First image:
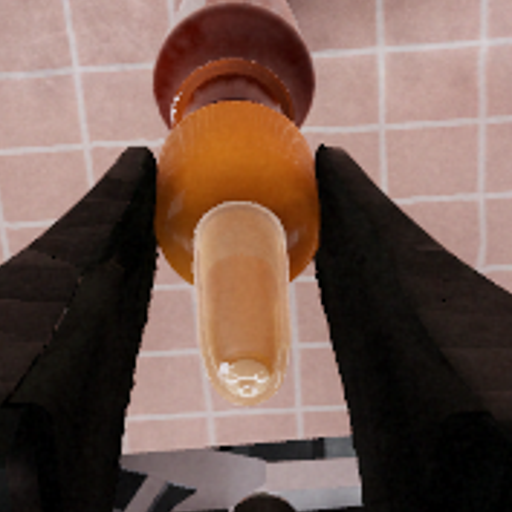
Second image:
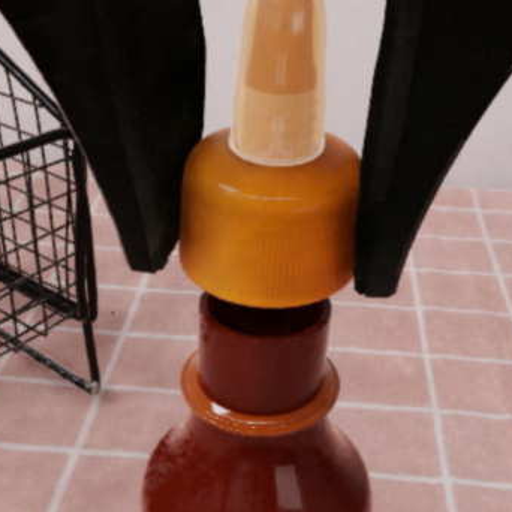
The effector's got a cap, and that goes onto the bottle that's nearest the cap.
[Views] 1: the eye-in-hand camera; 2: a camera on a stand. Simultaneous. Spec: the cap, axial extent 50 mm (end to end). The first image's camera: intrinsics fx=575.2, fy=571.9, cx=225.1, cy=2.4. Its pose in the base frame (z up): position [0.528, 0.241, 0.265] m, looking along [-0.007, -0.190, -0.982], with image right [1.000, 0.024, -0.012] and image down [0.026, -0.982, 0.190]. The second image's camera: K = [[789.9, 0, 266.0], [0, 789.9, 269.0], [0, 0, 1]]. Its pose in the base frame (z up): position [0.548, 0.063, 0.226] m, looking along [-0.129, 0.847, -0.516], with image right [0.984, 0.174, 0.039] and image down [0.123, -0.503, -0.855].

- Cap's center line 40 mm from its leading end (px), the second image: (278, 33)
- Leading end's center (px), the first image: (235, 171)
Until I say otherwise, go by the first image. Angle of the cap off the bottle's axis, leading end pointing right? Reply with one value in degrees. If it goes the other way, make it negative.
-0.2
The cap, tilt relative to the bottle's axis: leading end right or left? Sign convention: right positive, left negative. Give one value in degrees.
-0.2
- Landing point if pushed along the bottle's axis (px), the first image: (235, 150)
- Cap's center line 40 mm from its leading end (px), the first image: (238, 323)
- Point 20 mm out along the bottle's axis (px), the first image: (234, 196)
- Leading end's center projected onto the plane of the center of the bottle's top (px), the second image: (267, 302)
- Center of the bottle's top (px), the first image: (234, 150)
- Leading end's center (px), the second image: (269, 255)
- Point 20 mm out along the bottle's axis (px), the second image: (270, 205)
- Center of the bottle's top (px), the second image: (265, 302)
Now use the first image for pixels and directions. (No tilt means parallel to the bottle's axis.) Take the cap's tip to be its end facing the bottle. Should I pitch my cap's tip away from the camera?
Yes.
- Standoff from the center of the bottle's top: 0.010 m
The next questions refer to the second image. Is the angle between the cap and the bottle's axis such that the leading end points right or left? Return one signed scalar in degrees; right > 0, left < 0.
0.2
